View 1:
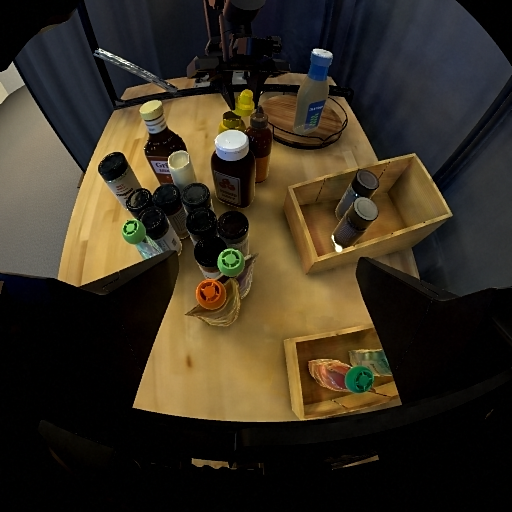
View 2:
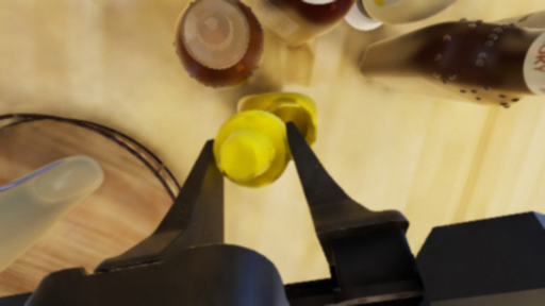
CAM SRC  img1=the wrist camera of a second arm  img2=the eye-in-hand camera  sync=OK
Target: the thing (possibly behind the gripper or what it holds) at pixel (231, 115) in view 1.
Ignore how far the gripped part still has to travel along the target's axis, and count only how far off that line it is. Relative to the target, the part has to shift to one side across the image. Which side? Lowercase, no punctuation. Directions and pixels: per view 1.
left
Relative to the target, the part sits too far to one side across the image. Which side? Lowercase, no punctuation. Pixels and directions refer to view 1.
right
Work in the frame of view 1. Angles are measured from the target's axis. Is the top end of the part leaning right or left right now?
Right
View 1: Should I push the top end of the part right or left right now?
Left
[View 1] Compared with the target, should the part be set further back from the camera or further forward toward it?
Further forward
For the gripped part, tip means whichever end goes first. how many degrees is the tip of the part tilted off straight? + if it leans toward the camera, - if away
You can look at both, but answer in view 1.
-4°
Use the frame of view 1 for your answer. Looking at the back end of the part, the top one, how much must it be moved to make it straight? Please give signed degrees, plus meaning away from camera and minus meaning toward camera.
+4°
